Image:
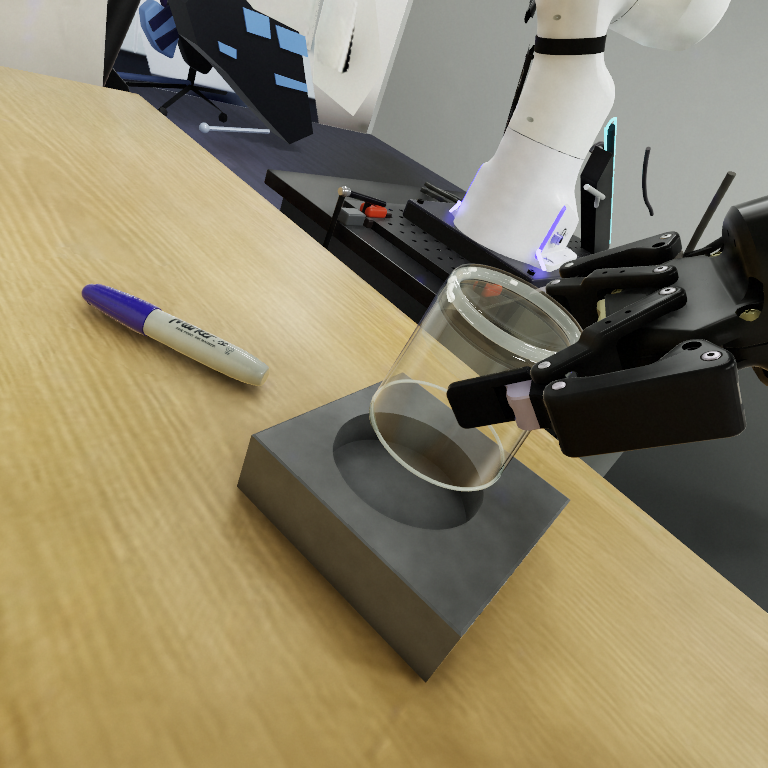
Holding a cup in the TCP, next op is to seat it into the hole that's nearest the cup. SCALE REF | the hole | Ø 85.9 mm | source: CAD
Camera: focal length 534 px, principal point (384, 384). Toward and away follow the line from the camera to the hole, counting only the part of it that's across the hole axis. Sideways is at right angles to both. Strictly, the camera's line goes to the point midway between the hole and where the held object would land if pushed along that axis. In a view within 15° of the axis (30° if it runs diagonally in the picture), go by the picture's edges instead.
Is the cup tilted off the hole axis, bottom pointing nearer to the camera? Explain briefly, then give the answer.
If it were straight, the cup would be seen about 56° from end-on
It's seen about 54° from end-on
Its top leans 56 - 54 = 2° nearer to the camera, so its bottom points further from the camera
Answer: no
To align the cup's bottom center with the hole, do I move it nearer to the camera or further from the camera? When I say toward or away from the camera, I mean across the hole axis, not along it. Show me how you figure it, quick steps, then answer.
Bottom at (437, 433), hole at (409, 465)
Gap along the axis ≈ 14.1 mm
Pushed straight in, it lands at (427, 451)
Its miss has a component of 20.8 px further from the camera
Scale that way ≈ 1.1 px/mm
Offset = 20.8 / 1.1 = 18.9 mm
Answer: nearer
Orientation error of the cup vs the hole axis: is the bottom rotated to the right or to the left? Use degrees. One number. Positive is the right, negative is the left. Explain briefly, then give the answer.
Bottom at (437, 433)
50 mm back along its center line: (481, 366)
If it were straight, that would be at (475, 360)
The difference has a component of 7.2 px to the right
At about 2.0 px/mm, that's 7.2 / 2.0 = 3.6 mm
Its top leans asin(3.6 / 50) = 4° that way, so its bottom points to the left
Answer: -4
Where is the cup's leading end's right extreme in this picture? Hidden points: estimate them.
(502, 472)
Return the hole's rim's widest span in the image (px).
161 px
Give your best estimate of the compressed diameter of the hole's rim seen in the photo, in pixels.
100 px
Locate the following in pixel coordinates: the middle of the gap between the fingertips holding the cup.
(453, 367)
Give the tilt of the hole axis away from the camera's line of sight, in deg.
52 degrees
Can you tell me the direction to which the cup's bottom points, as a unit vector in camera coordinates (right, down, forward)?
[-0.39, 0.73, 0.57]
